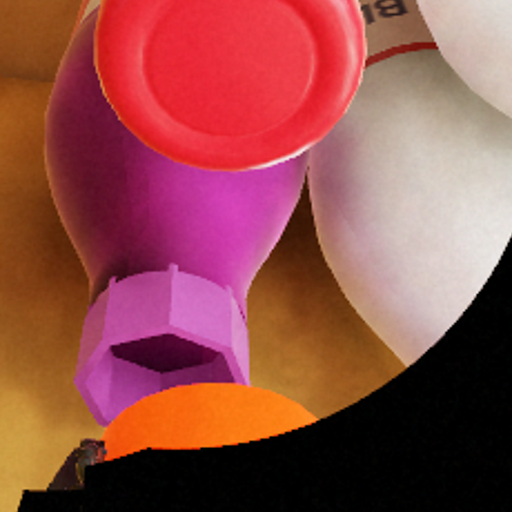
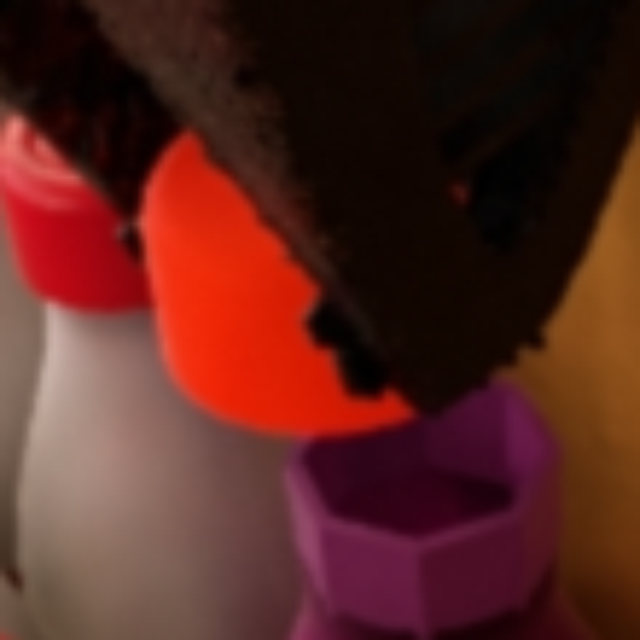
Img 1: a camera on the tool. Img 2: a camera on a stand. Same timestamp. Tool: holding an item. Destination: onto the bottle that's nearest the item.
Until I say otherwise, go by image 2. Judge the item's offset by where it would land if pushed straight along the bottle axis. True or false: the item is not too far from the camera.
False
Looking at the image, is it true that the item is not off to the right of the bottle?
Yes
